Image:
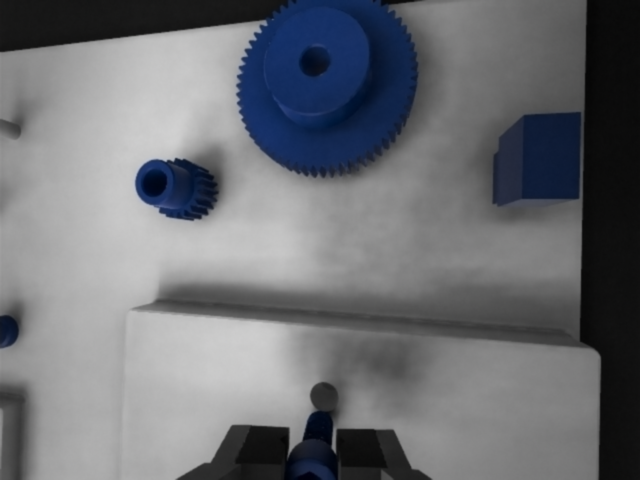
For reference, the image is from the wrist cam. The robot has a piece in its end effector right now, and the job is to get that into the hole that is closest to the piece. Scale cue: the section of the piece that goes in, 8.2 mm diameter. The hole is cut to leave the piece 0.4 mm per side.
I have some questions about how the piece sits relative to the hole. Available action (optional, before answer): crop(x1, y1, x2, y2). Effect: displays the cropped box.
crop(230, 310, 400, 480)
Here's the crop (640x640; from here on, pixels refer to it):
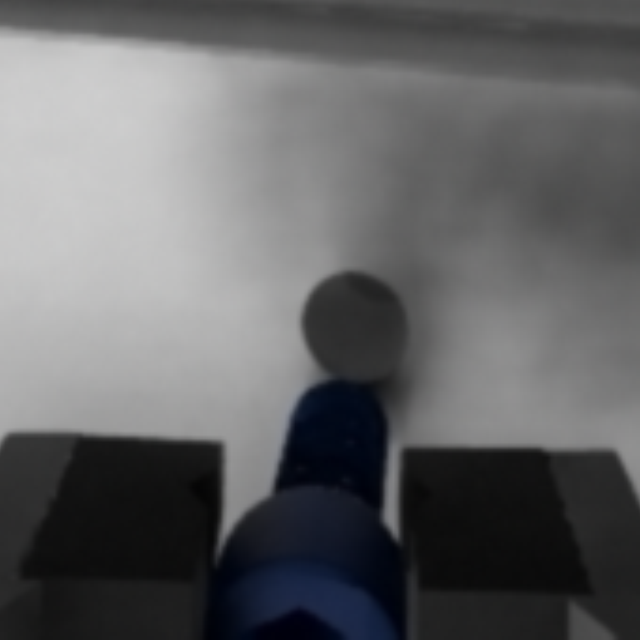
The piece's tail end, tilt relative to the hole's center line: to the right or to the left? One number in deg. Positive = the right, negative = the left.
5
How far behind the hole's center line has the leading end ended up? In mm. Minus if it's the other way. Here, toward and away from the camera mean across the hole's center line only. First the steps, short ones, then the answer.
Leading end at [339, 427], hole at [355, 327]
Gap along the axis ≈ 1.4 mm
Pushed straight in, it lands at [342, 418]
Its miss has a component of 88.5 px away from the viewer
Scale that way ≈ 11.59 px/mm
Offset = 88.5 / 11.59 = 7.6 mm
Answer: 7.6
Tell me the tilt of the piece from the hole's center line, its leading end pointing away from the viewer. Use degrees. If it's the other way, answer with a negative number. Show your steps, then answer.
If it were straight, the piece would be seen about 32° from end-on
It's seen about 27° from end-on
Its tail end leans 32 - 27 = 5° toward the viewer, so its leading end points away from the viewer
Answer: 5
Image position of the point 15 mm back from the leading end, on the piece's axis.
[321, 539]
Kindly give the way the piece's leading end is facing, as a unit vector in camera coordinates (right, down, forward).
[0.08, 0.09, 0.99]
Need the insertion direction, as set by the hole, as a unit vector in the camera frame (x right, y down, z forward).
[0.19, 0.02, 0.98]
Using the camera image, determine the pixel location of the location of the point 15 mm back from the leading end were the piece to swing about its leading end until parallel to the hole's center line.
[297, 553]
